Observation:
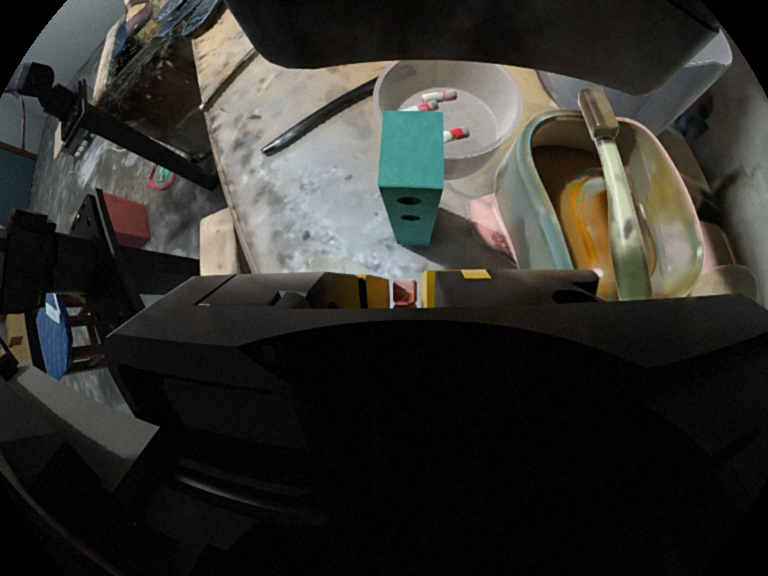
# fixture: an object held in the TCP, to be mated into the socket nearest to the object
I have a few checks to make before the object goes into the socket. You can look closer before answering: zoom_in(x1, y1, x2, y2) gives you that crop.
zoom_in(300, 160, 460, 320)
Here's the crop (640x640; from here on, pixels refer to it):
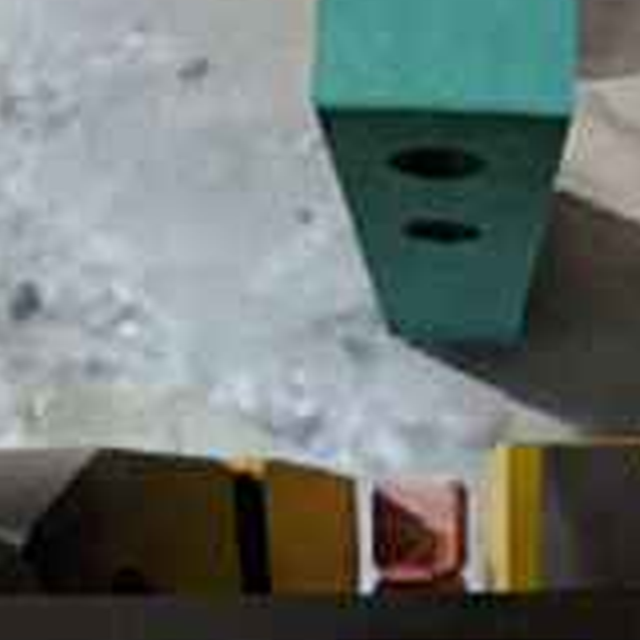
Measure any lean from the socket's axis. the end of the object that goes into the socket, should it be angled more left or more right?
right
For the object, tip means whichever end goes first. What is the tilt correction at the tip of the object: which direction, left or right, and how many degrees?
Right, 4°
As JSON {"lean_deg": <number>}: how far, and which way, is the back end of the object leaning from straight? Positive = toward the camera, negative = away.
{"lean_deg": -6}
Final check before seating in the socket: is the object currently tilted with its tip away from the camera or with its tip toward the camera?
It is tilted with its tip 6° toward the camera.
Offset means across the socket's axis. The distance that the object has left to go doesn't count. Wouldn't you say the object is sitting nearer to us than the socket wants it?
Yes
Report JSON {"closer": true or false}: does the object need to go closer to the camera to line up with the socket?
{"closer": false}
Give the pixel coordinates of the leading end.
(419, 478)
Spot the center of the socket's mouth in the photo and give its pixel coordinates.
(436, 164)
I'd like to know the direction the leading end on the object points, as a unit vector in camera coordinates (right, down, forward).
[-0.02, -1.00, -0.08]
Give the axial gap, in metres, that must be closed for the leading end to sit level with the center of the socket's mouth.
0.0285 m
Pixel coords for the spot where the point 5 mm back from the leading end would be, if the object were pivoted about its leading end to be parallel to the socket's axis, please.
(416, 537)
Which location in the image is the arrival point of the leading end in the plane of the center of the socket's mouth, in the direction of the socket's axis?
(436, 157)
